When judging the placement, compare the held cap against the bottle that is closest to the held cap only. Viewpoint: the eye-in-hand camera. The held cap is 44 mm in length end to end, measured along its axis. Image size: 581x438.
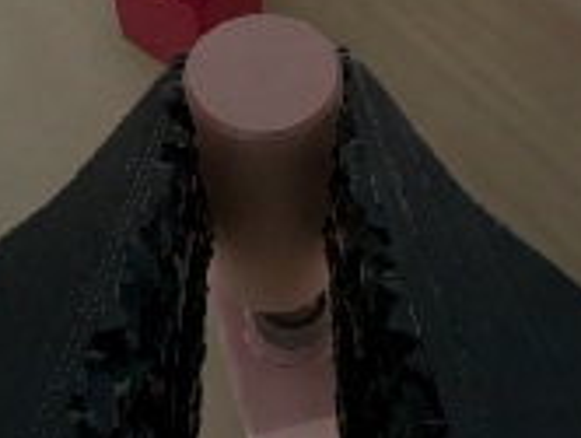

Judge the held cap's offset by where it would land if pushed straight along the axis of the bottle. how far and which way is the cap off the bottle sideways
2.4 mm left
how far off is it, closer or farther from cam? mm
farther, 4.2 mm
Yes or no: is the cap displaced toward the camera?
No
